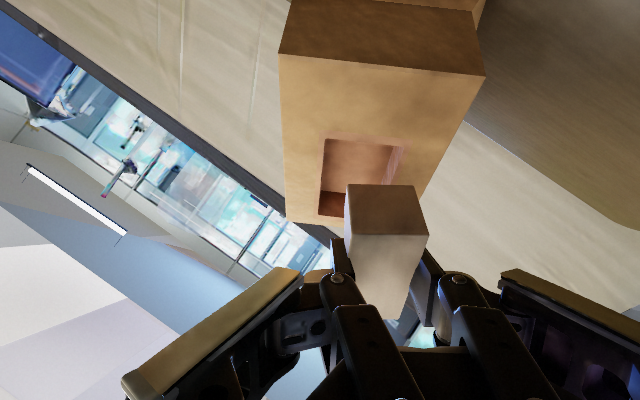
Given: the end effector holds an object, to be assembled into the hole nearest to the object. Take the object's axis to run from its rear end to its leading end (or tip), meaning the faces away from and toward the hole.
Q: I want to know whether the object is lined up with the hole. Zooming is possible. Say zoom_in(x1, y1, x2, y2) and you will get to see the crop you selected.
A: zoom_in(220, 60, 510, 350)
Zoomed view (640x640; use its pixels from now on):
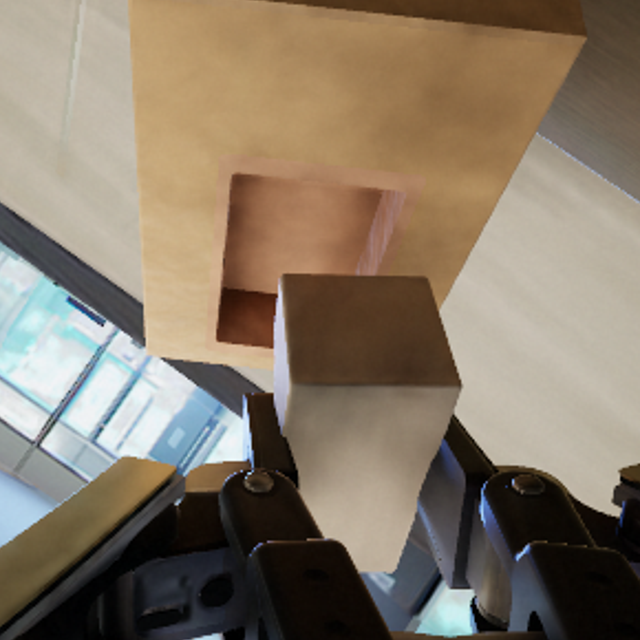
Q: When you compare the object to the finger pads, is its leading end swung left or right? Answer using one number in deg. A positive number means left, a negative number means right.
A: 0
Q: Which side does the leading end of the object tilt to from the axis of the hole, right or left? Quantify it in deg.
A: 7 deg left
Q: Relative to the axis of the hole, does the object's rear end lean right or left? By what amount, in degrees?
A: 7 deg right
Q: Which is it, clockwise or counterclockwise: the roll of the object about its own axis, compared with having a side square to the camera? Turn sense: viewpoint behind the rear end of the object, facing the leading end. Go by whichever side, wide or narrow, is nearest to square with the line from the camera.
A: Clockwise
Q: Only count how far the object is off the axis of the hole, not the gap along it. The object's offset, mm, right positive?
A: 9 mm
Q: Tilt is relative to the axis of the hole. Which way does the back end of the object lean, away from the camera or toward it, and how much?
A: Toward the camera, 15 degrees.
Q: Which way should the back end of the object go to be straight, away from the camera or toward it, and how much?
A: Away from the camera, 15 degrees.
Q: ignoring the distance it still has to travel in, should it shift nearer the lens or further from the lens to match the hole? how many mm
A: nearer the lens, 7 mm
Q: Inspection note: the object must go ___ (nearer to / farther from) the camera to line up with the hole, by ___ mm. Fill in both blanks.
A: Nearer to, 7 mm
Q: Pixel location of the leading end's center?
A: [333, 380]
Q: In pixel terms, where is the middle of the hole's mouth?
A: [296, 278]
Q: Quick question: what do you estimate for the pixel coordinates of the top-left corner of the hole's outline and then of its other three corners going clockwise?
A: [231, 172], [407, 192], [344, 357], [215, 342]
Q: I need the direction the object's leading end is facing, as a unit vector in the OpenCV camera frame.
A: [-0.01, -0.67, 0.74]
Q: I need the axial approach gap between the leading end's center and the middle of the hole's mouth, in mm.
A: 22
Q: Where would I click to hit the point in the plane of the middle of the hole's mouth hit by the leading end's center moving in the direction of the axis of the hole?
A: [335, 297]
